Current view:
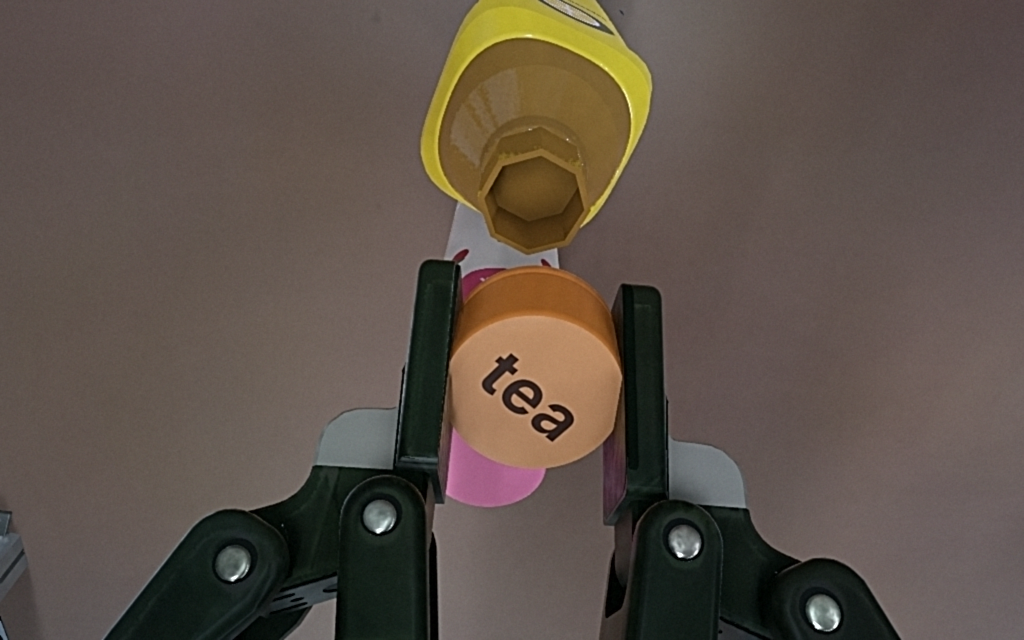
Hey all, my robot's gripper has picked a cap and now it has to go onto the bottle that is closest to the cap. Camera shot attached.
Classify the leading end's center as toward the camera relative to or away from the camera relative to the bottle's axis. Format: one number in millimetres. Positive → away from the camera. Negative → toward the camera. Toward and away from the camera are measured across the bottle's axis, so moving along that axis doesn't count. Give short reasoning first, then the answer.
Leading end at (533, 337), bottle at (534, 204)
Gap along the axis ≈ 35.2 mm
Pushed straight on, it lands at (533, 255)
Its miss has a component of 51.2 px away from the camera
Scale that way ≈ 3.95 px/mm
Offset = 51.2 / 3.95 = 13.0 mm
Answer: 13.0
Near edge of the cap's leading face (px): (533, 262)
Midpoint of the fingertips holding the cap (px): (536, 304)
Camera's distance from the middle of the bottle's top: 15.6 cm
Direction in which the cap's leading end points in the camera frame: [0.04, -0.45, 0.89]
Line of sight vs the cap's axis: 28°
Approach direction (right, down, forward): [0.02, -0.53, 0.85]
